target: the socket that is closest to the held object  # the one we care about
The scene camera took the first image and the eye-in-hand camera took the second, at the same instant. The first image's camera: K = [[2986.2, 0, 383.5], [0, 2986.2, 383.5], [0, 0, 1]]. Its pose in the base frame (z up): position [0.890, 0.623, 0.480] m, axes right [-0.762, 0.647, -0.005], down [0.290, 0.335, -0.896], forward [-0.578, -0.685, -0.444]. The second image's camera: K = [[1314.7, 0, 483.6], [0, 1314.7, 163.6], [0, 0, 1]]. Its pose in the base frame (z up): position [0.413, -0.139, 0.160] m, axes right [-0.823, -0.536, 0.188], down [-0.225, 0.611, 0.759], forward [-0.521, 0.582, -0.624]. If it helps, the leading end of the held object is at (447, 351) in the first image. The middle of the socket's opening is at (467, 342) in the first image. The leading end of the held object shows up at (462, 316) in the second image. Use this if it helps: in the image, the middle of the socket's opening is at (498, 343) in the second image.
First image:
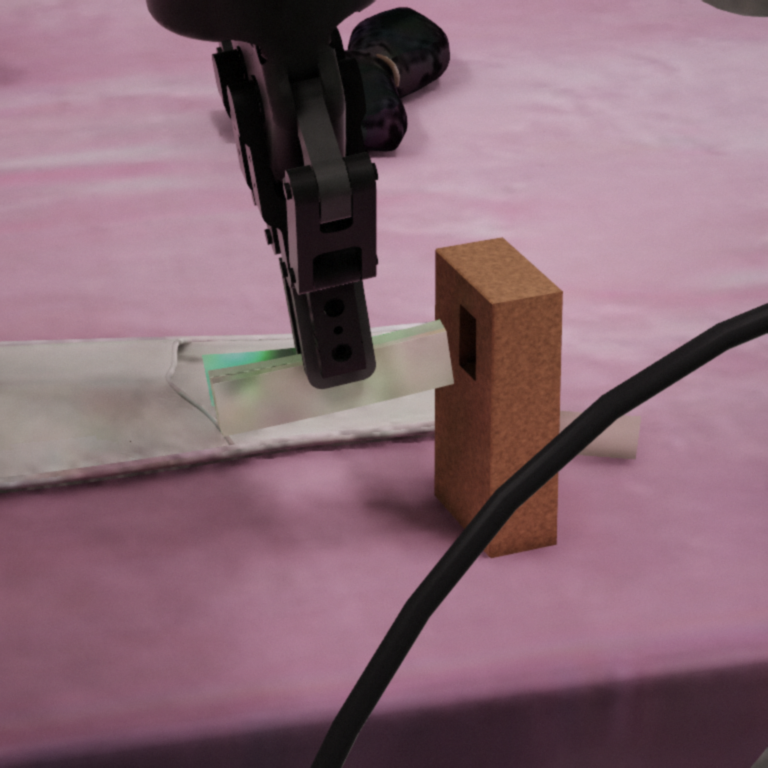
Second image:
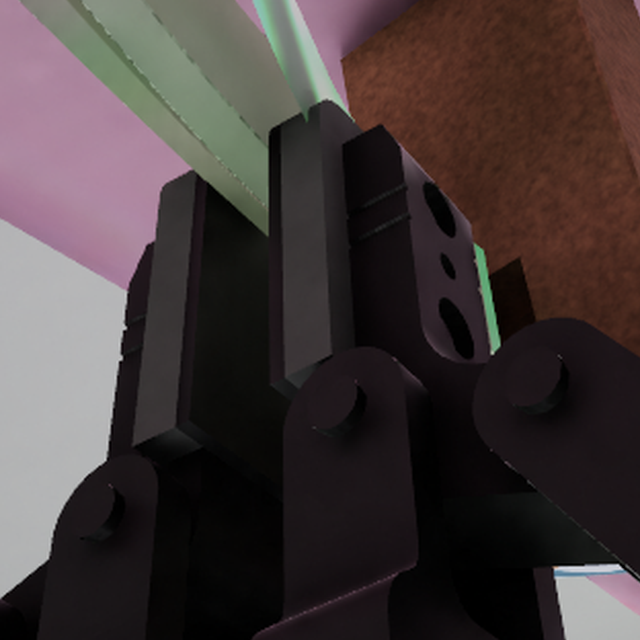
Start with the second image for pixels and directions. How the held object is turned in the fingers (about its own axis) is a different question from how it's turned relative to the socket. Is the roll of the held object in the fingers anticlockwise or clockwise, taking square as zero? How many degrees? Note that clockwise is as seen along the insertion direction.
anticlockwise, 1°

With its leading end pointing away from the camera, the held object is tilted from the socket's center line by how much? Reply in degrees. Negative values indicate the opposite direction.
1

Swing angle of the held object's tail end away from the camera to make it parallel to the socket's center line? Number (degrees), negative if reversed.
1
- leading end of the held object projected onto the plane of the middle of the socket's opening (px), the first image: (467, 347)
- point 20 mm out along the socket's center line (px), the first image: (410, 352)

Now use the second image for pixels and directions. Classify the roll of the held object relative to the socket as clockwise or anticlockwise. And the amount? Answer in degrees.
anticlockwise, 1°

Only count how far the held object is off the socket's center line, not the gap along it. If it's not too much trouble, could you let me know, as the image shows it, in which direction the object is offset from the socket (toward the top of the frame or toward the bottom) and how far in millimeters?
Toward the top of the frame, 1.0 mm

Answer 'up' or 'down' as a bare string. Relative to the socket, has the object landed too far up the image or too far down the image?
up
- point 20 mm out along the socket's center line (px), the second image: (402, 294)
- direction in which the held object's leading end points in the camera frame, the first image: [0.97, -0.21, 0.11]
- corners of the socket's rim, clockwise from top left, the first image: (459, 303), (476, 319), (475, 381), (459, 364)

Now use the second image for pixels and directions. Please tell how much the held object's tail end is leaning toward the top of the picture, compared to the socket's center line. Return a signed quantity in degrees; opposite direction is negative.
13

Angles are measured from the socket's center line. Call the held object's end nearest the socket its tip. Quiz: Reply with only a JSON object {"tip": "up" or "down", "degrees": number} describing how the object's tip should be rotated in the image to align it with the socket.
{"tip": "up", "degrees": 13}
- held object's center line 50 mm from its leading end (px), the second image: (236, 81)
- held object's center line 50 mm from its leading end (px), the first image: (295, 384)
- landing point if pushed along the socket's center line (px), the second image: (495, 333)

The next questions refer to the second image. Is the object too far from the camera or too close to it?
Too far from the camera, by 1.5 mm.

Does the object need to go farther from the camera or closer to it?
Closer to the camera, by 1.5 mm.

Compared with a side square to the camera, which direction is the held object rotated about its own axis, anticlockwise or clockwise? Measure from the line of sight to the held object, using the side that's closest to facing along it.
clockwise

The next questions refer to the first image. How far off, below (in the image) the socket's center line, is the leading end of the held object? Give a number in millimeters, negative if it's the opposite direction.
1.7

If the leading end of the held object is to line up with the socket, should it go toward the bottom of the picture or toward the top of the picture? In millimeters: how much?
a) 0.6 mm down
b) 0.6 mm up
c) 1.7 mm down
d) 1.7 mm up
d
